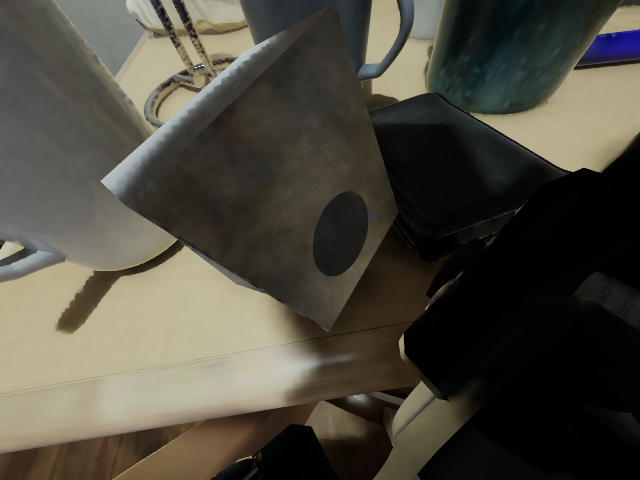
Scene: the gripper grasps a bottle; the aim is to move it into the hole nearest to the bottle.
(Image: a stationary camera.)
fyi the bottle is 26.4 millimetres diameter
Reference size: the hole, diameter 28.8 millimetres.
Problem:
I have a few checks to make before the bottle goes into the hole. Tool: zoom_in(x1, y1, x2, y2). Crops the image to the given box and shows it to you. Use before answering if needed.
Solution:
zoom_in(260, 140, 550, 430)
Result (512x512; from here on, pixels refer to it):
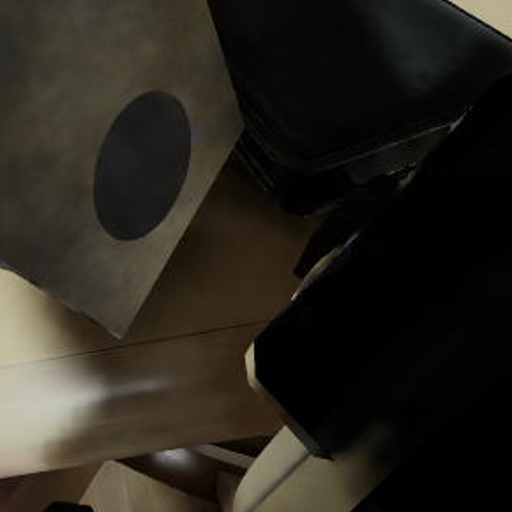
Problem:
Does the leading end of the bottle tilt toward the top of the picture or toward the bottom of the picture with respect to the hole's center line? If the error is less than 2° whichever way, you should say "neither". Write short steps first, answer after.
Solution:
Leading end at (338, 229)
10 mm back along its center line: (417, 280)
If it were straight, that would be at (429, 258)
The difference has a component of 24.2 px toward the bottom of the picture
At about 8.35 px/mm, that's 24.2 / 8.35 = 2.9 mm
Its tail end leans asin(2.9 / 10) = 17° that way, so its leading end points toward the top of the picture
Answer: up
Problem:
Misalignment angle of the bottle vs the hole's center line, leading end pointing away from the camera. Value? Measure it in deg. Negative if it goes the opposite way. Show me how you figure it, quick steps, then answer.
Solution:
If it were straight, the bottle would be seen about 80° from end-on
It's seen about 77° from end-on
Its tail end leans 80 - 77 = 3° nearer to the camera, so its leading end points further from the camera
Answer: 3
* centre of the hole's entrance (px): (148, 168)
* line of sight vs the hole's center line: 55°
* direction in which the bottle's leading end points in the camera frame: [-0.56, -0.52, 0.65]
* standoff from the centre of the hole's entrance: 32.7 mm
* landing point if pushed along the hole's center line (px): (149, 169)
